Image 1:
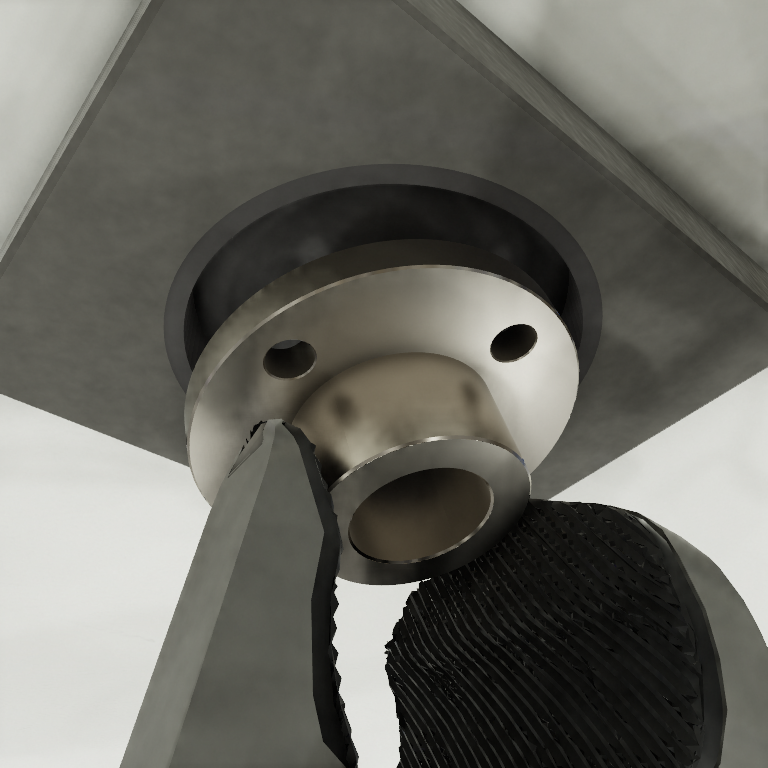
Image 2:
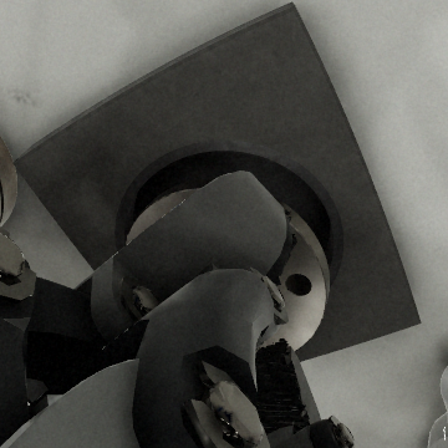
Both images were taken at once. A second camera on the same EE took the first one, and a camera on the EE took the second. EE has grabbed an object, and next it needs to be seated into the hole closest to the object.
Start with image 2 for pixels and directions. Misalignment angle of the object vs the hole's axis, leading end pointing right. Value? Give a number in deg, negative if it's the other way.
12

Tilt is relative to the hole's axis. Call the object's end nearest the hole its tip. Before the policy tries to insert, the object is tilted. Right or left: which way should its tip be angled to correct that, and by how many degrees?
Left, 12 degrees

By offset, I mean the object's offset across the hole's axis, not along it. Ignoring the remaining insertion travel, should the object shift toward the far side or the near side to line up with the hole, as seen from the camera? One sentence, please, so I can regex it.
It should shift toward the near side.

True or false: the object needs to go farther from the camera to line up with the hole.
False

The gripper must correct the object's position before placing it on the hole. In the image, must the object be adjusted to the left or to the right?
To the left
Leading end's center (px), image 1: [381, 402]
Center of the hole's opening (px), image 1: [384, 352]
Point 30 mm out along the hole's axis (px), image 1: [393, 514]
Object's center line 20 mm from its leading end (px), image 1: [418, 508]
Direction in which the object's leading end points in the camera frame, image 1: [-0.24, -0.67, 0.70]
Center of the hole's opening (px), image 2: [227, 249]
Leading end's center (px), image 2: [226, 273]
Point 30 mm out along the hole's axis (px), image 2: [217, 318]
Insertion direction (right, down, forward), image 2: [0.08, -0.61, 0.79]
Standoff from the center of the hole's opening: 10.8 mm
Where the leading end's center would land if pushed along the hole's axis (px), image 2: [229, 251]
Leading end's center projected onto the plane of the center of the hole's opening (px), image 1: [379, 350]
